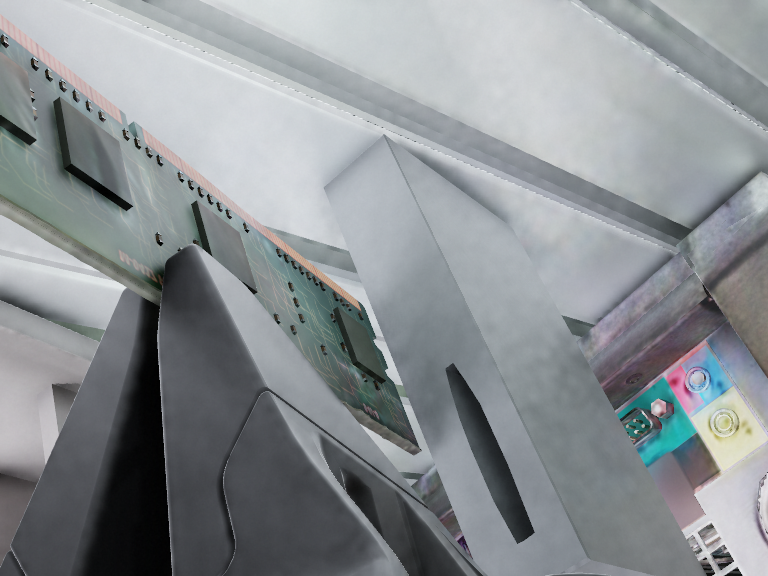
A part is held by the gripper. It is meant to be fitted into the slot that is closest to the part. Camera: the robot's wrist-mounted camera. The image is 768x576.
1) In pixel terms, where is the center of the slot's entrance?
(484, 447)
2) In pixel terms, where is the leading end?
(388, 376)
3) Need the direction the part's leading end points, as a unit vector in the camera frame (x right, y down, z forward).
[0.48, 0.41, 0.78]
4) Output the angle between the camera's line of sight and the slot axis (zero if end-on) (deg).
34°
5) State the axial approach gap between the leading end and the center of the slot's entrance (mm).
3.4 mm
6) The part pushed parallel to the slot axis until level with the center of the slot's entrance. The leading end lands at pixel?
(399, 381)
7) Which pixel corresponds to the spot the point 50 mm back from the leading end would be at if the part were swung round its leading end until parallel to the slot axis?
(158, 280)
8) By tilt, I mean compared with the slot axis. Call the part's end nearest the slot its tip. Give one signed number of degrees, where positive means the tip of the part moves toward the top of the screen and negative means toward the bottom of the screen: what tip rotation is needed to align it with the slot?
7
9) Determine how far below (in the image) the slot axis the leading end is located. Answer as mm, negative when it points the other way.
-4.9
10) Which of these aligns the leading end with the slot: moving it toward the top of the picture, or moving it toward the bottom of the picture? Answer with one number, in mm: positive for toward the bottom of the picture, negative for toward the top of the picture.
4.9
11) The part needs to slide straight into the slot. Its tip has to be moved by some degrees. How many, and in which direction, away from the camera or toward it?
7 degrees, toward the camera.
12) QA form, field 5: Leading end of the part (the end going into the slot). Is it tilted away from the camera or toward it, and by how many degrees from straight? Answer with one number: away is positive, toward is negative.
7°
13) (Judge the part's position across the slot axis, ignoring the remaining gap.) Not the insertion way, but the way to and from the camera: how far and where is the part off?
21.2 mm too far from the camera
